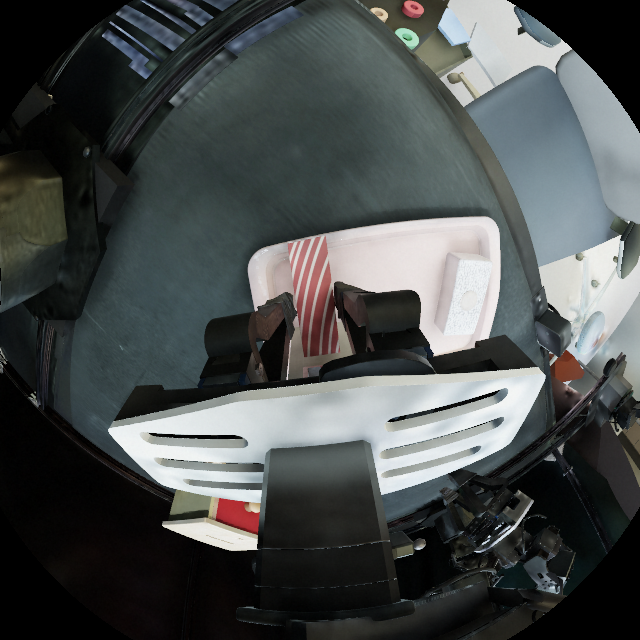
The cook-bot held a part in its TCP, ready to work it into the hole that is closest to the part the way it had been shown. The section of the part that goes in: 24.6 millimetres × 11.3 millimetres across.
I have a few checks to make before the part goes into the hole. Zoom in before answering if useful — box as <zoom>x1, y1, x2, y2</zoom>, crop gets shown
<zoom>230, 200, 420, 390</zoom>
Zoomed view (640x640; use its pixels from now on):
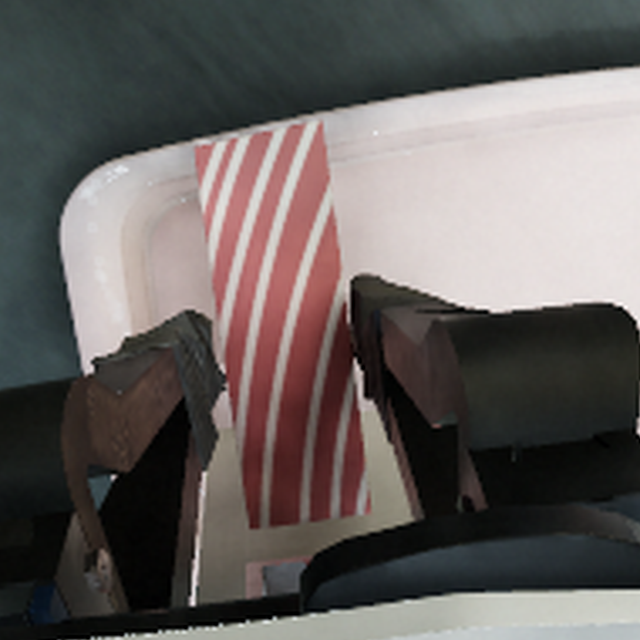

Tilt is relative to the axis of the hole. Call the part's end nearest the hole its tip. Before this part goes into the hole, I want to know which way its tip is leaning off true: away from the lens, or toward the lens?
Toward the lens

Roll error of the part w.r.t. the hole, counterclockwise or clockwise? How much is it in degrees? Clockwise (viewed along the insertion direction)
counterclockwise, 1°

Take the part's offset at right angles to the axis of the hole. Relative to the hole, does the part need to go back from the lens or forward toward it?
Forward toward the lens, 14.2 mm.

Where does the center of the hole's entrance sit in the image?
(330, 580)

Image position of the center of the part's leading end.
(310, 513)

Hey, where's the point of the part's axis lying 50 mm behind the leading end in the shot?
(273, 268)

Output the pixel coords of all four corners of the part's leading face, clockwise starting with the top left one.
(251, 513), (366, 496), (372, 514), (250, 531)

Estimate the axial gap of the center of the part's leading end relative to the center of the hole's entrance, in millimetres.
6.2 mm

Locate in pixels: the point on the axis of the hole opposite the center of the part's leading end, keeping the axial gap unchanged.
(327, 555)

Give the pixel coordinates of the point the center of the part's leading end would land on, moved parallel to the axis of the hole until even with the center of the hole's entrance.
(313, 537)
